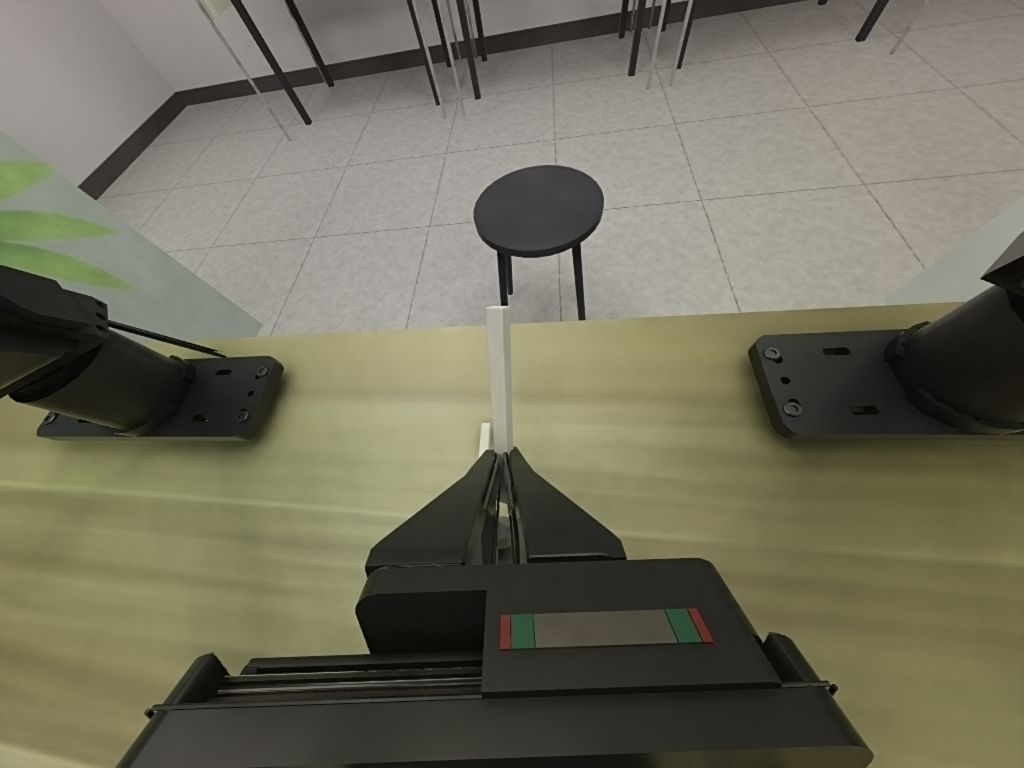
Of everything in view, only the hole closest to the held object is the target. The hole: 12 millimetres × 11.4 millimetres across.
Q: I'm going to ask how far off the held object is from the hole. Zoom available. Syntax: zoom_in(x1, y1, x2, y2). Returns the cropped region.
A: zoom_in(470, 470, 570, 570)
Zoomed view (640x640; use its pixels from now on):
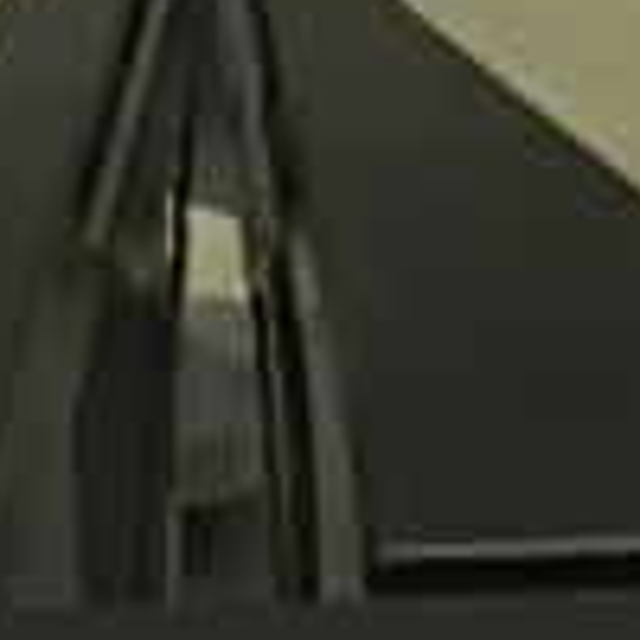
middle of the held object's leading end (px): (231, 189)
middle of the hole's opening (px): (172, 392)
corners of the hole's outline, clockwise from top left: (52, 392), (178, 327), (294, 391), (165, 464)
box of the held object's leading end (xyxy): [173, 153, 288, 226]
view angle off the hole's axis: 60 deg
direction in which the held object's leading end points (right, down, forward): [0.03, 0.94, 0.33]
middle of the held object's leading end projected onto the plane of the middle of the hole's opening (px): (237, 329)
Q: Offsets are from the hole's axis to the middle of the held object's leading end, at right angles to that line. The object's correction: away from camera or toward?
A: Toward the camera.
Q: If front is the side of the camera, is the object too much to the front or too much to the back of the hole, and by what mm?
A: Too much to the back, 7.5 mm.
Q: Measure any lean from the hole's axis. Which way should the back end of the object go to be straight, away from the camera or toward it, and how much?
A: Away from the camera, 13 degrees.
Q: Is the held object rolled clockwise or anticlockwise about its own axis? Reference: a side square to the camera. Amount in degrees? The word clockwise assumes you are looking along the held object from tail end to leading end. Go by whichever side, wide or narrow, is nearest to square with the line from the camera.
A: Hard to tell from this view: somewhere between 53 deg clockwise and 25 deg clockwise. I'd look again from closer, or from another side.
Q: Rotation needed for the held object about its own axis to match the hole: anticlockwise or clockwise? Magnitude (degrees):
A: Can't tell exactly from this view: probably between 38 deg clockwise and 9 deg clockwise. A closer look or another angle would help.
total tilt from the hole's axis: 13 deg
